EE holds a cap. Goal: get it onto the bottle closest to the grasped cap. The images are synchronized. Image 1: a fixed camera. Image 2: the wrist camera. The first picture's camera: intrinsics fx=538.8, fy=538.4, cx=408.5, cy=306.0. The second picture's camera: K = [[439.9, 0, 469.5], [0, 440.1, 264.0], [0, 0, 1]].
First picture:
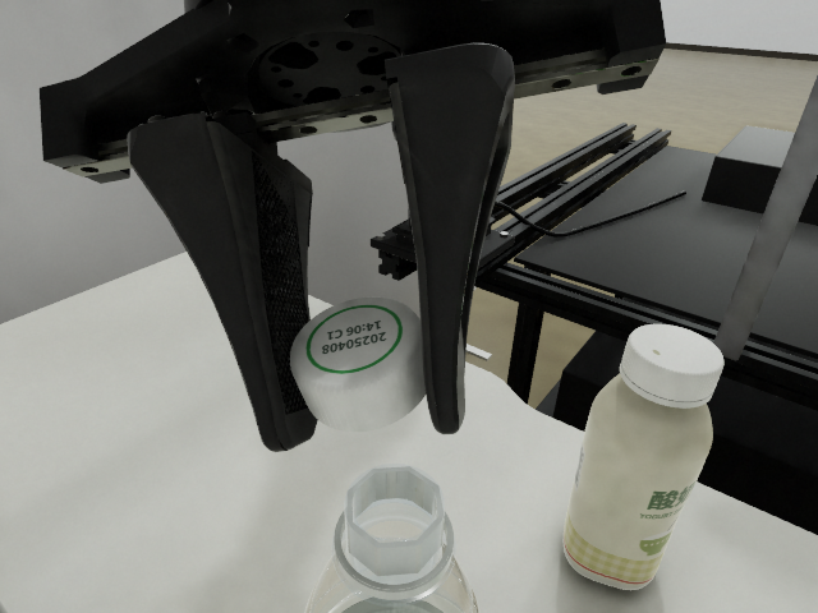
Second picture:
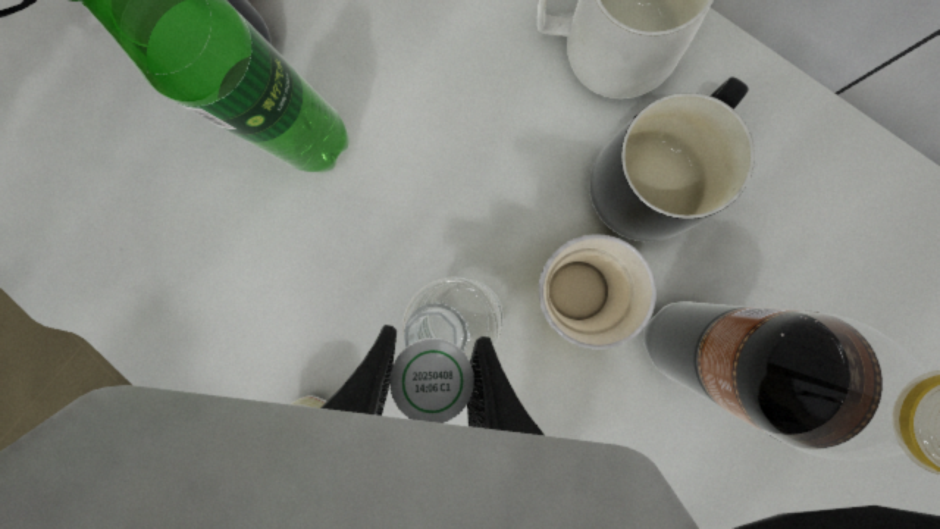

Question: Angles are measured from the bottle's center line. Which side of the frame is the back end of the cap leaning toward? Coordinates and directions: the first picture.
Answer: Left

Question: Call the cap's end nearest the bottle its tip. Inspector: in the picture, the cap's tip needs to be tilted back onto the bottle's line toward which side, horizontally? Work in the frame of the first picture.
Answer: Left

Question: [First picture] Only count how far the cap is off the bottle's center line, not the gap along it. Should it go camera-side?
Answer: Yes.

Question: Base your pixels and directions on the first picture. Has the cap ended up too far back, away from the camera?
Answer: Yes

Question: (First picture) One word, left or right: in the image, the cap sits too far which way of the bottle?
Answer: left

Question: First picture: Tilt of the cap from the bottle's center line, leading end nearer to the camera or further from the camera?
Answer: further

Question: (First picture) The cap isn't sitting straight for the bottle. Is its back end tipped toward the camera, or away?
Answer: Toward

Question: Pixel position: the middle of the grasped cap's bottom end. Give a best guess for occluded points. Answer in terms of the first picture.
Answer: [369, 379]

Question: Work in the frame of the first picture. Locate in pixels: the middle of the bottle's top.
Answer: [394, 502]

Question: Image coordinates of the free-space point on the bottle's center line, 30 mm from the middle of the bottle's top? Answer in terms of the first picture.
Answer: [395, 412]

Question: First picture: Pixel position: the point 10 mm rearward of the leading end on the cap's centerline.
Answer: [358, 350]

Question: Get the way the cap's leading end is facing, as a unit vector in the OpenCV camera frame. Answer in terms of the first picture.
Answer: [0.20, 0.76, 0.62]

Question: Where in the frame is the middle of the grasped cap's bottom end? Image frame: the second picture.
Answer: [430, 378]

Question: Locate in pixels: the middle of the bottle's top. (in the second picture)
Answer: [430, 338]

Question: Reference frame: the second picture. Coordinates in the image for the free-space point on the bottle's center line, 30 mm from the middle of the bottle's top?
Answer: [416, 347]

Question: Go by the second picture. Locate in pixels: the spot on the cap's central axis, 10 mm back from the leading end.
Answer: [432, 380]

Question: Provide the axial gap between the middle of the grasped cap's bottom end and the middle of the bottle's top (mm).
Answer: 29.5

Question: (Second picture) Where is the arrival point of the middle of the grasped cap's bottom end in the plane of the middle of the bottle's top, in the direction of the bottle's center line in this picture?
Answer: [442, 364]

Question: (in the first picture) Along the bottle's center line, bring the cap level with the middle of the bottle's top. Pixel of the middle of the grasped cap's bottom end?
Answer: [371, 465]

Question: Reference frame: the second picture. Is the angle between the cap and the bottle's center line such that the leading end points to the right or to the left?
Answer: left

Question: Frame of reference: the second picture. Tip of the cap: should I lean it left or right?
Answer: Right.

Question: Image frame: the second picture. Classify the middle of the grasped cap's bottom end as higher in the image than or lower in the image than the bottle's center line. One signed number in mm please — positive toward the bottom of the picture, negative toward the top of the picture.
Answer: +12.1
